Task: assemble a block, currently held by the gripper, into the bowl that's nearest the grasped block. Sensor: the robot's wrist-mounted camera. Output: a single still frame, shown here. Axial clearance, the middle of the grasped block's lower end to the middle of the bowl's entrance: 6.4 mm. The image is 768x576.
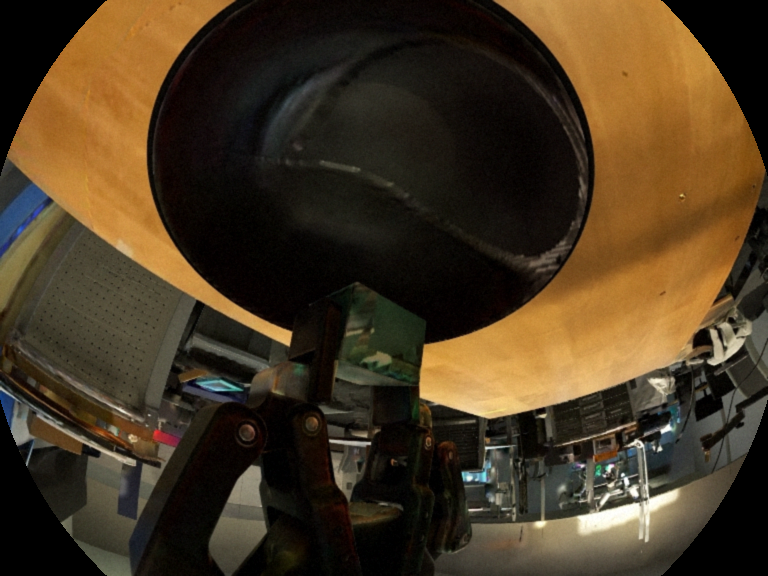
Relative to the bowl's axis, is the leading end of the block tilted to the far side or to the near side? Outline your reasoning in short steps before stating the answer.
Leading end at (364, 311)
20 mm back along its center line: (354, 355)
If it were straight, that would be at (360, 354)
The difference has a component of 2.9 px to the far side
At about 0.91 px/mm, that's 2.9 / 0.91 = 3.2 mm
Its tail end leans asin(3.2 / 20) = 9° that way, so its leading end points to the near side
Answer: Near side

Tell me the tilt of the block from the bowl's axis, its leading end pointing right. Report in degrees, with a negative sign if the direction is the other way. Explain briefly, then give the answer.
Leading end at (364, 311)
20 mm back along its center line: (354, 355)
If it were straight, that would be at (360, 354)
The difference has a component of 5.5 px left
At about 2.47 px/mm, that's 5.5 / 2.47 = 2.2 mm
Its tail end leans asin(2.2 / 20) = 6° that way, so its leading end points right
Answer: +6

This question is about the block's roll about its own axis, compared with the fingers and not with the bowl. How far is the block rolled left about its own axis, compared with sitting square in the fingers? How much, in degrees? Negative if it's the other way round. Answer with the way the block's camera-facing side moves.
+6

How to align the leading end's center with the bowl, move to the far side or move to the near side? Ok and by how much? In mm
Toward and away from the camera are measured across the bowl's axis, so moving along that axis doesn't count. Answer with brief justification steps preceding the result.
Leading end at (364, 311), bowl at (355, 245)
Gap along the axis ≈ 6.4 mm
Pushed straight in, it lands at (366, 299)
Its miss has a component of 52.1 px to the far side
Scale that way ≈ 1.56 px/mm
Offset = 52.1 / 1.56 = 33.4 mm
Answer: Near side, 33.4 mm
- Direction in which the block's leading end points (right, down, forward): [0.18, -0.87, 0.46]
